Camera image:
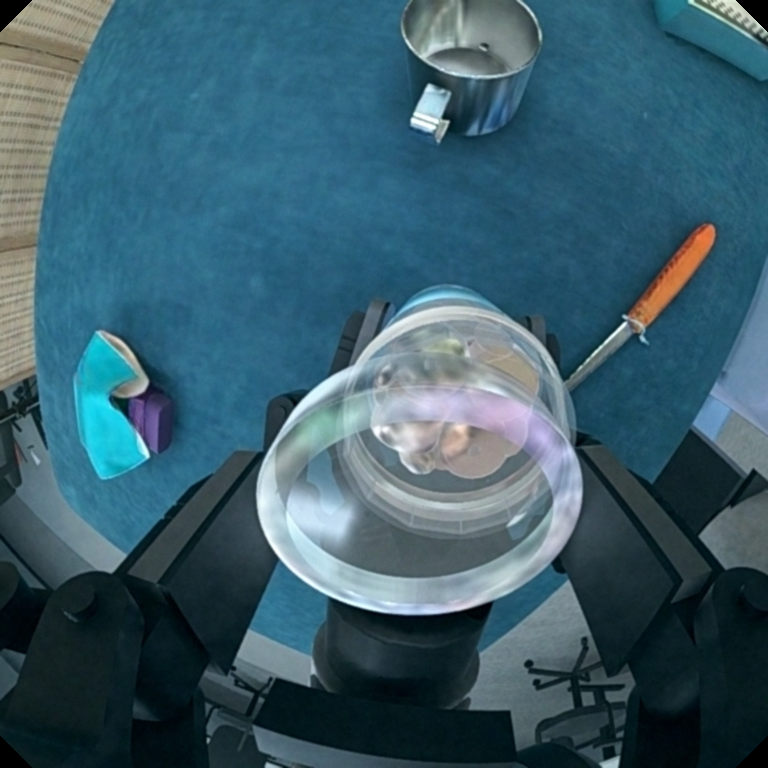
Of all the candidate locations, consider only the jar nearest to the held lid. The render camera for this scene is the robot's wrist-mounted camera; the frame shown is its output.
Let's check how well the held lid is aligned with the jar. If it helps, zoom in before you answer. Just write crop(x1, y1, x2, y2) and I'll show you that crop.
crop(210, 300, 660, 750)
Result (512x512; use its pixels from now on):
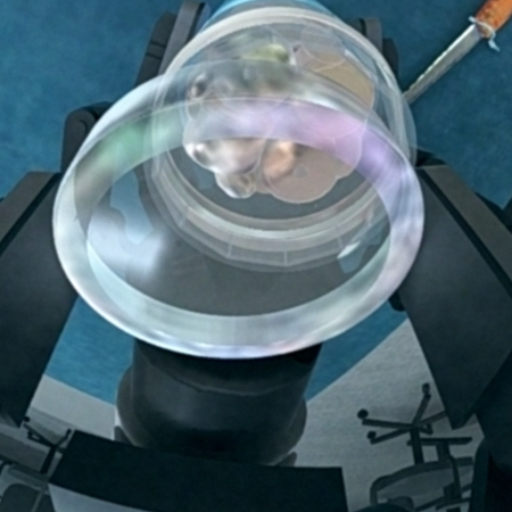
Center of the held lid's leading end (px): (239, 220)
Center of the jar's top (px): (285, 169)
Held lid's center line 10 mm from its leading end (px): (240, 265)
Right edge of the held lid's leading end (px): (398, 210)
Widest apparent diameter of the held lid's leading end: 328 px
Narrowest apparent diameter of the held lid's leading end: 256 px
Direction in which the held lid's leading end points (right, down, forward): [0.06, -0.41, 0.91]
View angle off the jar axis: 31 degrees
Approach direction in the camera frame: [0.16, -0.35, 0.93]
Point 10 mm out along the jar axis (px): (286, 201)
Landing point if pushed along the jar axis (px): (243, 184)
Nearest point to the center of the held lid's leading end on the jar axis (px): (287, 205)
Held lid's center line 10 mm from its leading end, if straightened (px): (233, 261)
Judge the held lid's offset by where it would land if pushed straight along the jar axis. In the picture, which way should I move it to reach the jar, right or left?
right
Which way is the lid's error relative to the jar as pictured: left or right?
Left
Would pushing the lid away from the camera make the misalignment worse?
Yes
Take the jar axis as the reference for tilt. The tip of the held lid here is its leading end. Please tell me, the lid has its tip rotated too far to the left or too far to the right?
Too far to the left.
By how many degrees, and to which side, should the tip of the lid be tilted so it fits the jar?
5° to the right
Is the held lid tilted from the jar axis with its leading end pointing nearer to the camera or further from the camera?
Nearer
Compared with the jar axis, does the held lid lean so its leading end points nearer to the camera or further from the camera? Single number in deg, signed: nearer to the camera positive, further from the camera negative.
4
